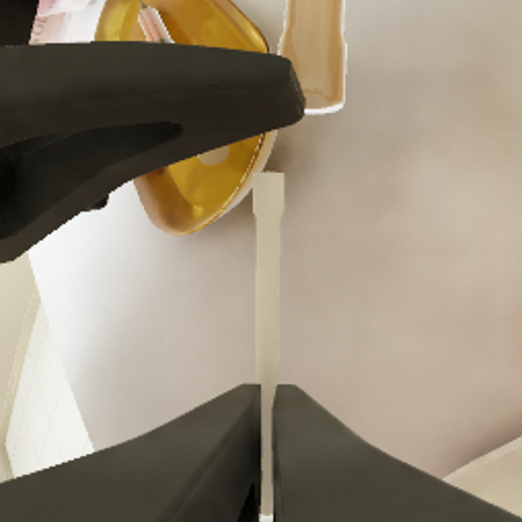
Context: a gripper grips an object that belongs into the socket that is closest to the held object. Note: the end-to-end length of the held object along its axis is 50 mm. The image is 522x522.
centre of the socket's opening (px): (309, 100)
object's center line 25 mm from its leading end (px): (267, 357)
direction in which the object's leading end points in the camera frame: [0.01, -0.97, -0.25]
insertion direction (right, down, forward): [0.03, -1.00, -0.08]
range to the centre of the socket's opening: 7.0 cm
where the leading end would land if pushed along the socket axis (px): (270, 100)
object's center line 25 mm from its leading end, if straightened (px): (263, 365)
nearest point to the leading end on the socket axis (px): (307, 172)
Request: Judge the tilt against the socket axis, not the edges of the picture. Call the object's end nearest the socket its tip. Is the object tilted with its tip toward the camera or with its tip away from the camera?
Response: It's tilted 10° with its tip toward the camera.
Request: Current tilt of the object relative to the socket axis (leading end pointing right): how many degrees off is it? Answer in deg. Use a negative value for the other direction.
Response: -1
